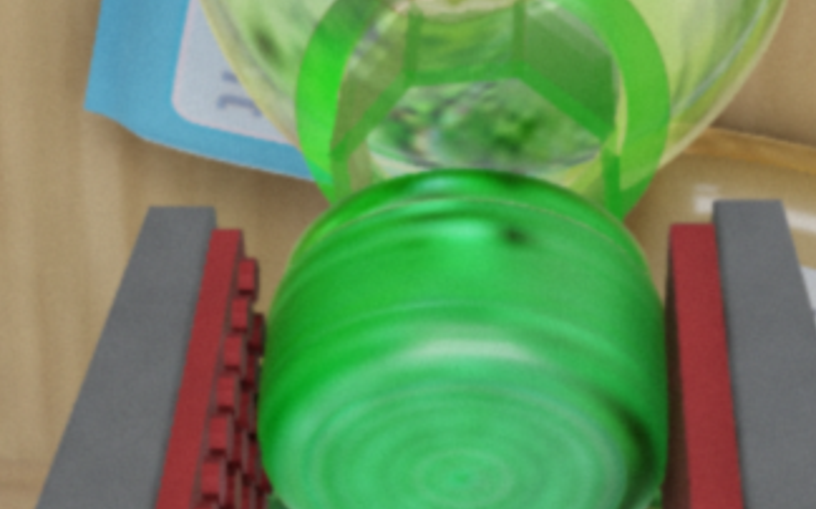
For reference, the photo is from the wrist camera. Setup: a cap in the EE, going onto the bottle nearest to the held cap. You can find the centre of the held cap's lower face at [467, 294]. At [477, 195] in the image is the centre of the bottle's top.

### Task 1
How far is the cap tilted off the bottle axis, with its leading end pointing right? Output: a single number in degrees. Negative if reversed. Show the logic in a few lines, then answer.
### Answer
Leading end at [467, 294]
10 mm back along its center line: [464, 398]
If it were straight, that would be at [463, 369]
The difference has a component of 3.0 px right
At about 13.86 px/mm, that's 3.0 / 13.86 = 0.2 mm
Its back end leans asin(0.2 / 10) = 1° that way, so its leading end points left
Answer: -1

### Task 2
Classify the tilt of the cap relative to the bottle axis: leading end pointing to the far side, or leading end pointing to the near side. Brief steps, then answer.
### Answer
If it were straight, the cap would be seen about 32° from end-on
It's seen about 49° from end-on
Its back end leans 49 - 32 = 17° to the far side, so its leading end points to the near side
Answer: near side

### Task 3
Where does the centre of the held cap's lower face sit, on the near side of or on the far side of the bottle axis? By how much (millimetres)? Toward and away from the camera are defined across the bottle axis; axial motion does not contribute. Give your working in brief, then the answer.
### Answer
Leading end at [467, 294], bottle at [477, 195]
Gap along the axis ≈ 11.4 mm
Pushed straight on, it lands at [471, 218]
Its miss has a component of 24.1 px to the far side
Scale that way ≈ 10.81 px/mm
Offset = 24.1 / 10.81 = 2.2 mm
Answer: far side, 2.2 mm
